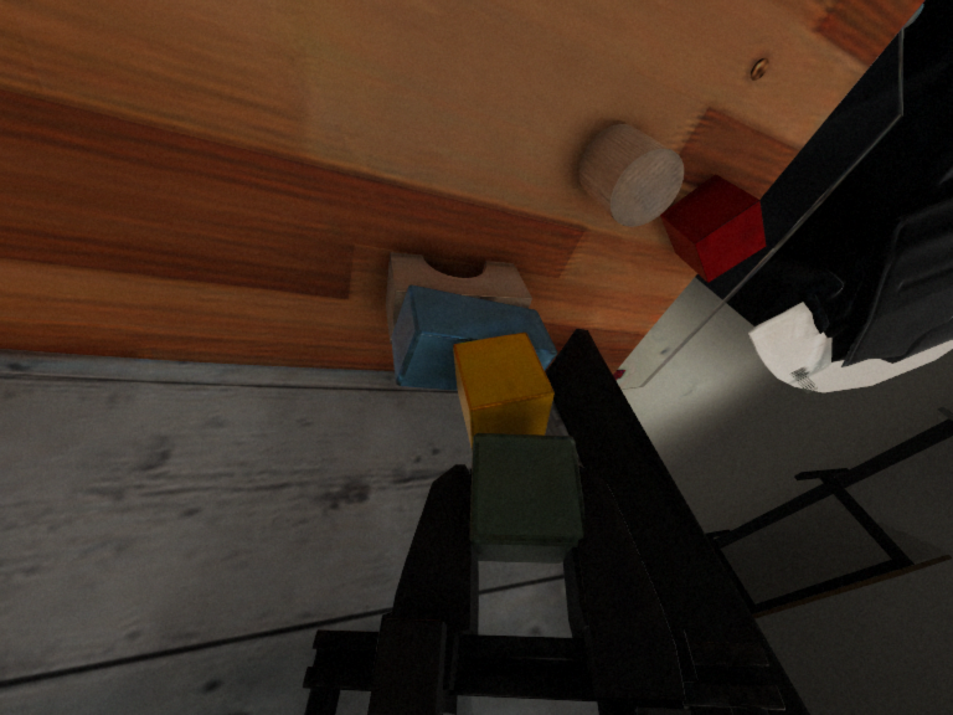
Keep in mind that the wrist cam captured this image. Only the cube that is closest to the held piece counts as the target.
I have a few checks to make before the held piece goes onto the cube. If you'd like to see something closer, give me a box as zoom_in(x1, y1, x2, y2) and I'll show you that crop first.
zoom_in(350, 320, 630, 600)
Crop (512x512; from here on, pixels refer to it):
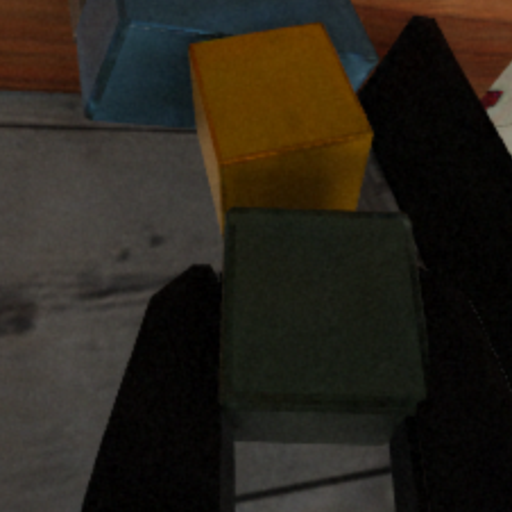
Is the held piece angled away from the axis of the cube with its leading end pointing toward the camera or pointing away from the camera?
Toward
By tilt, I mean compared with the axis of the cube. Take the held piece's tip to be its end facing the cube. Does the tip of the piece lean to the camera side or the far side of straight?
It leans to the camera side, by 2°.
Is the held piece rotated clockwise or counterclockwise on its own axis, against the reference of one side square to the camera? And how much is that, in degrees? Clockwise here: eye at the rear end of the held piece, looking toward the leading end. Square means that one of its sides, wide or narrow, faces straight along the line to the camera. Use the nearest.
Clockwise, 8 degrees
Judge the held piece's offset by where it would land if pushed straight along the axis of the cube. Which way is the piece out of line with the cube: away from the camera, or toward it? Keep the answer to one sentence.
It is out of line toward the camera.
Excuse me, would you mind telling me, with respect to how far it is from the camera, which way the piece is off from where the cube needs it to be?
Too near the camera
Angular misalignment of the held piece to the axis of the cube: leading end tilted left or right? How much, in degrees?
Right, 15 degrees
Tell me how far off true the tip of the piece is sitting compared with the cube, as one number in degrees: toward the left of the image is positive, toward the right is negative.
-15°
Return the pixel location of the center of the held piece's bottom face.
(306, 243)
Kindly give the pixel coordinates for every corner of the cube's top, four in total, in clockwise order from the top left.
(217, 164), (376, 132), (357, 216), (223, 246)
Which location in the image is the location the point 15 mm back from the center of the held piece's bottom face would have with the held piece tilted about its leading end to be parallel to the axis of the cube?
(335, 328)
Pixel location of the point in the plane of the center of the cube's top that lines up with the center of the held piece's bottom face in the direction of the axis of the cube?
(289, 189)
